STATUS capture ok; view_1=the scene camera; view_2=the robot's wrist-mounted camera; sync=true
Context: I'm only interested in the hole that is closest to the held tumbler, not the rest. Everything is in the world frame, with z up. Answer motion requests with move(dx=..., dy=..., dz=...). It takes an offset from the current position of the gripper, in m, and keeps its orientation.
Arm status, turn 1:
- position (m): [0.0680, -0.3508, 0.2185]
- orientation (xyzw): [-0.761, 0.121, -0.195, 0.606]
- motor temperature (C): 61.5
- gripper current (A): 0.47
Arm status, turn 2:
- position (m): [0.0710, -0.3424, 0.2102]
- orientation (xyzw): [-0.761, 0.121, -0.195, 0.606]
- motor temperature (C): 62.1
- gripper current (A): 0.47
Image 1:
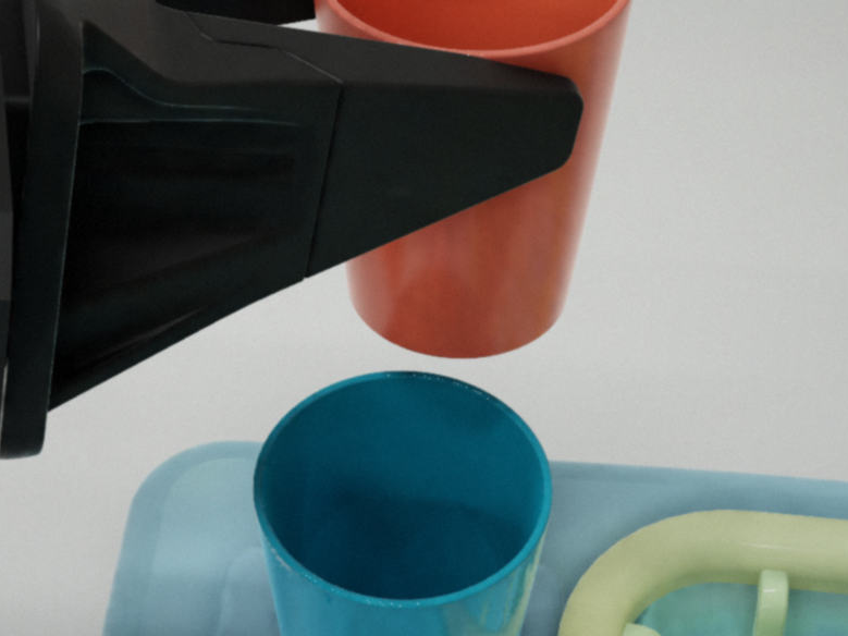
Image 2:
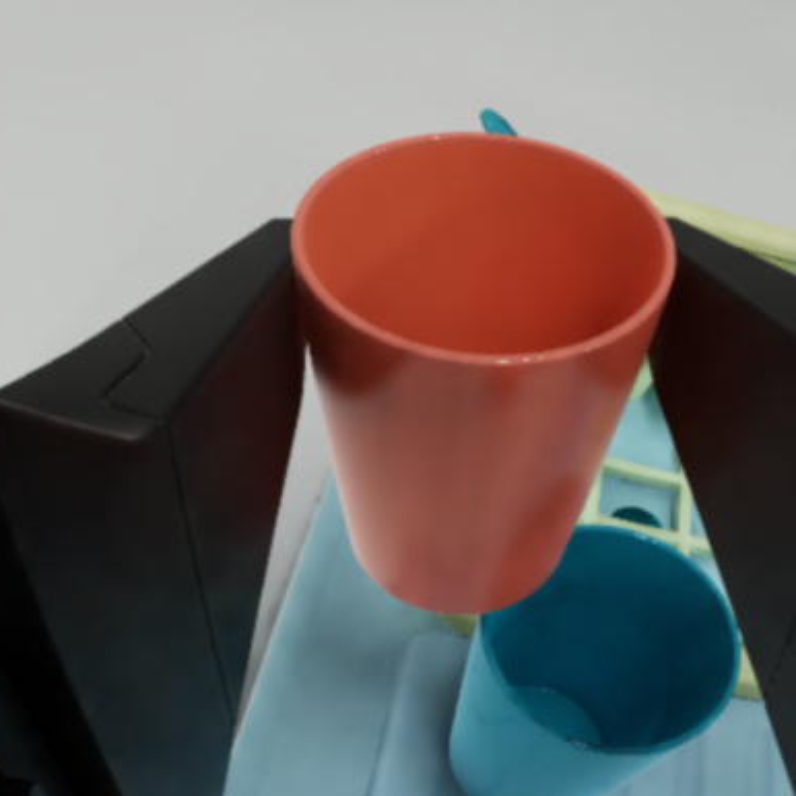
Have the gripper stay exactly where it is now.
move(dx=0.0000, dy=0.0000, dz=0.0000)

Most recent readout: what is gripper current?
0.47 A
